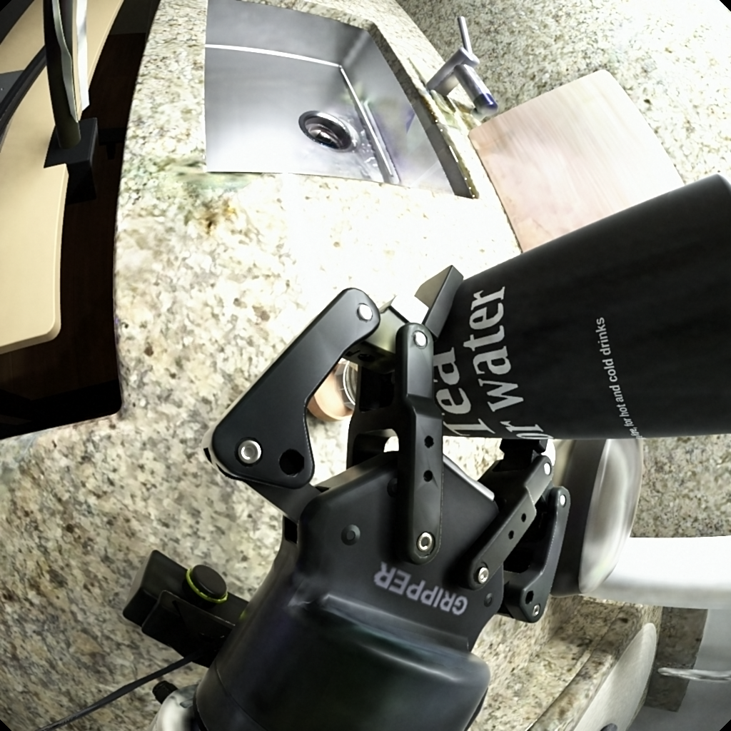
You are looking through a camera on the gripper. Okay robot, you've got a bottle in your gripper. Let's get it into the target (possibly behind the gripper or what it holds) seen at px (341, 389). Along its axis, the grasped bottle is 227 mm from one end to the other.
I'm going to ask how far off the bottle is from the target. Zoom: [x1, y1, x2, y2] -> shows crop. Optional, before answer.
[270, 220, 530, 480]
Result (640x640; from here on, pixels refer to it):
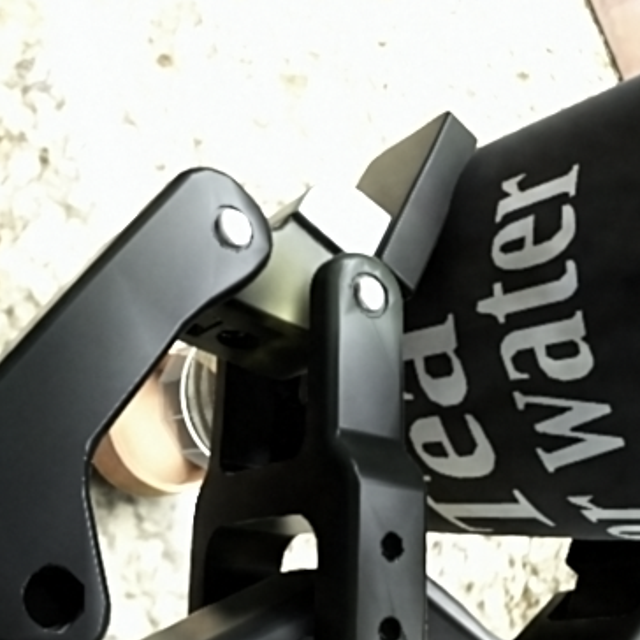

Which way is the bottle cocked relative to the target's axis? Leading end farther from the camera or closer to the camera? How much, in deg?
farther, 3°

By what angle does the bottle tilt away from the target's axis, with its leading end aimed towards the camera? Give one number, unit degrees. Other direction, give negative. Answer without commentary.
-3
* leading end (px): (223, 400)
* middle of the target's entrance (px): (176, 418)
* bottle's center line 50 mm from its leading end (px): (320, 381)
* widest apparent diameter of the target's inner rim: 134 px
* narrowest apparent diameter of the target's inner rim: 118 px
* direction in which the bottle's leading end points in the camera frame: [-0.47, 0.13, 0.87]
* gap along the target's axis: 29.6 mm
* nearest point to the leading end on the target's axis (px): (221, 402)
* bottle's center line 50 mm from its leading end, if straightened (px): (324, 363)
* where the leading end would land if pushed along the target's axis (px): (178, 417)
